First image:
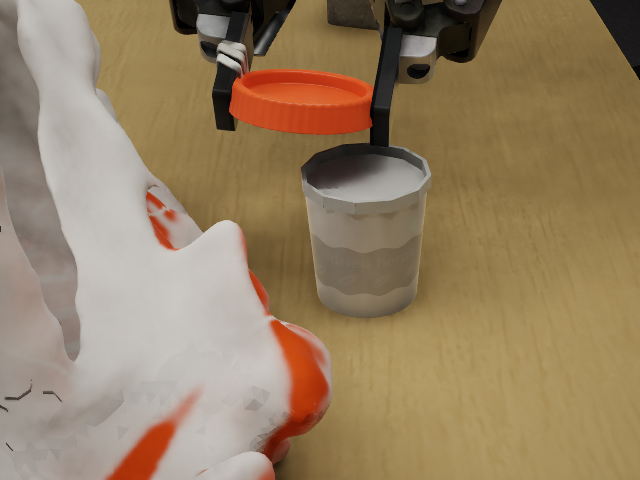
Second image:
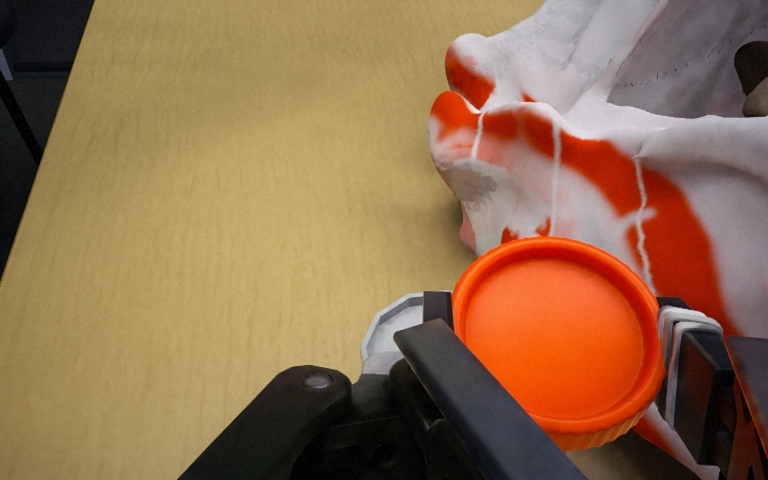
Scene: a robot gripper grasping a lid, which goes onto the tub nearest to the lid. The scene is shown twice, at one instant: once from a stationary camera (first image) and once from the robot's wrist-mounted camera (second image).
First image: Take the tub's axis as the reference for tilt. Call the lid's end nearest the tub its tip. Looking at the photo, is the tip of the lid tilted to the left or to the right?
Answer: To the left.
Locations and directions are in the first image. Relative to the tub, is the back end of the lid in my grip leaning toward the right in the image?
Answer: Yes
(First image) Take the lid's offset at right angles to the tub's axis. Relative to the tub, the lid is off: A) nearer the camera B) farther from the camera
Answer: B
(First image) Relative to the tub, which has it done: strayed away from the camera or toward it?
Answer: away
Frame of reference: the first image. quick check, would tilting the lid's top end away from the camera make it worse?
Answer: yes
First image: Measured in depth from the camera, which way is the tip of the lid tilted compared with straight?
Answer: Toward the camera
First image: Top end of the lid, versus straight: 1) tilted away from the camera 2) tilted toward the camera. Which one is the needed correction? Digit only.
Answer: 2
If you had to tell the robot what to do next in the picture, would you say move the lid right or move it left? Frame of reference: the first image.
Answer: I'd say move it right.
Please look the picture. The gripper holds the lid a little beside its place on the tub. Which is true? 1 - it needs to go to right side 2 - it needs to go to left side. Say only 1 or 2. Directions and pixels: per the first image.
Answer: 1
